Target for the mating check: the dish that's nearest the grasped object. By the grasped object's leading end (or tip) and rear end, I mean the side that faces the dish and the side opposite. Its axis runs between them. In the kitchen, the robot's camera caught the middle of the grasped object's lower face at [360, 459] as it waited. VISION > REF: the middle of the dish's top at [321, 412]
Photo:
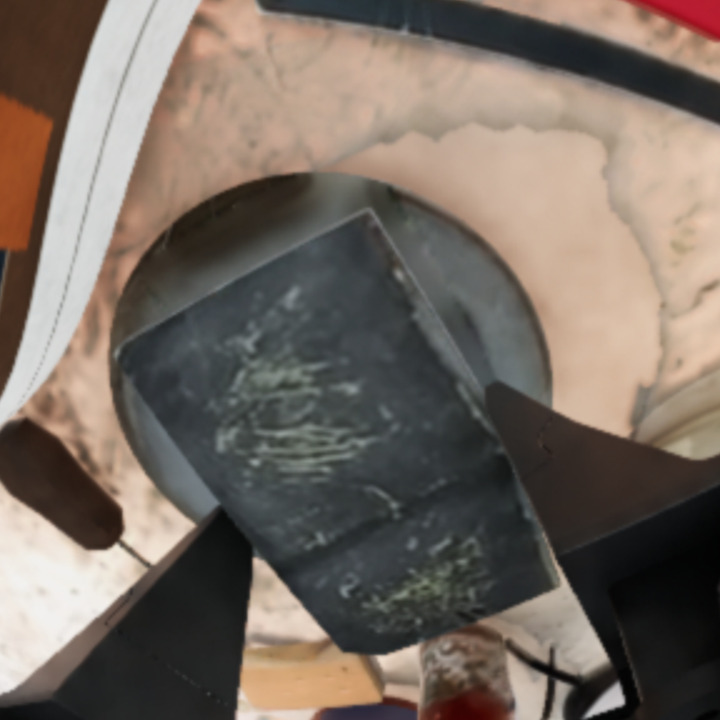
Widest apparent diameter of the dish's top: 443 px
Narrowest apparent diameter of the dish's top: 390 px
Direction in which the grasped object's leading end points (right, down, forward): [0.08, -0.41, 0.91]
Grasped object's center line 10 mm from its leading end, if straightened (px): [358, 483]
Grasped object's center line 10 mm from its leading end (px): [356, 481]
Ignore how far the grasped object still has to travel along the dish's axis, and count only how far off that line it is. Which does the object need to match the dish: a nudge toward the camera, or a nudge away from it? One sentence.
It needs a nudge away from the camera.
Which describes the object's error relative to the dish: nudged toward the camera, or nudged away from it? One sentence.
It's nudged toward the camera.
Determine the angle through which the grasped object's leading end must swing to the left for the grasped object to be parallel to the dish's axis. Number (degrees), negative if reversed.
+2
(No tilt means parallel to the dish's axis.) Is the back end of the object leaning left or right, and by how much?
Left, 2°
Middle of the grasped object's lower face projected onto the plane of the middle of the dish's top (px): [367, 399]
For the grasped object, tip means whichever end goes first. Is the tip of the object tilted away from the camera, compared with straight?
Yes
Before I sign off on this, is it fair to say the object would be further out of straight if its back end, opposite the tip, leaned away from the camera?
No
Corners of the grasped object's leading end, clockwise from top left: [126, 337], [370, 187], [568, 559], [353, 639]
